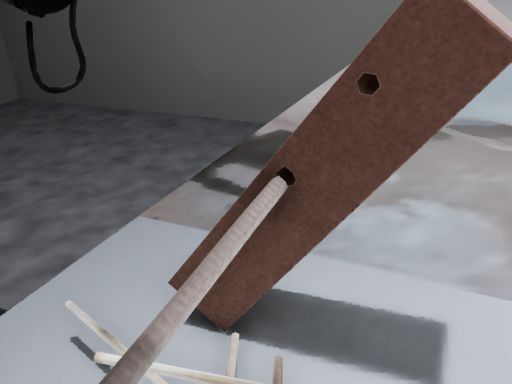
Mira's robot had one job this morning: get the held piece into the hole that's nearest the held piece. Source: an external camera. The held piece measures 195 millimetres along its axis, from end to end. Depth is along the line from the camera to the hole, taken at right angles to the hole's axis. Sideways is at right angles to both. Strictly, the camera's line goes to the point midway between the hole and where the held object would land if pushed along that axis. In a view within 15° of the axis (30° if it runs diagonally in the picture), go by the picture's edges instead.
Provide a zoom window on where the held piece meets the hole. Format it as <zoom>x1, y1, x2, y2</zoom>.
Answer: <zoom>240, 140, 340, 240</zoom>
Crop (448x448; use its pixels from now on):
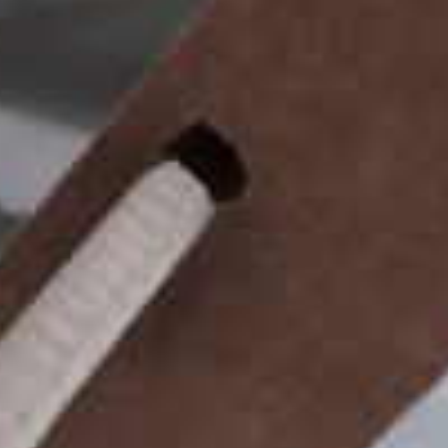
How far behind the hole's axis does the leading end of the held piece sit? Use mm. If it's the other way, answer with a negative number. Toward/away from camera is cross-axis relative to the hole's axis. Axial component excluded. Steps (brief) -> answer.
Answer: Leading end at (172, 203), hole at (201, 170)
Gap along the axis ≈ 1.7 mm
Pushed straight in, it lands at (179, 194)
Its miss has a component of 32.4 px away from the viewer
Scale that way ≈ 10.58 px/mm
Offset = 32.4 / 10.58 = 3.1 mm
Final answer: 3.1
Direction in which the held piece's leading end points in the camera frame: [0.38, -0.42, 0.82]
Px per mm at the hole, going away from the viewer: 10.7
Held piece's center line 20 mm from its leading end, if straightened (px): (79, 316)
